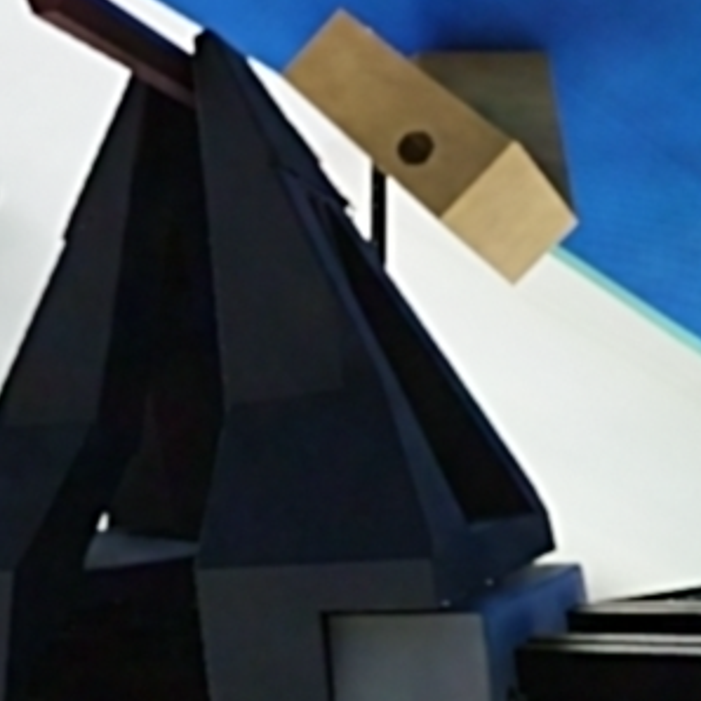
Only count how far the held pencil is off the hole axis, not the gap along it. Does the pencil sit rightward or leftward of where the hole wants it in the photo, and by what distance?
Leftward, 15.6 mm
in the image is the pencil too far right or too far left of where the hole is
too far left
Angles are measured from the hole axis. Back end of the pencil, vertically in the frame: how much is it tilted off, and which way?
7°, down
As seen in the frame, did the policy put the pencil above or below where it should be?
Below
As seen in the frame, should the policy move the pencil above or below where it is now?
Above
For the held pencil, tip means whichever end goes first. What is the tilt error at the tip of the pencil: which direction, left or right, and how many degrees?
Left, 3°
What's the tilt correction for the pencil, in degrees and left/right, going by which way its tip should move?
3° right
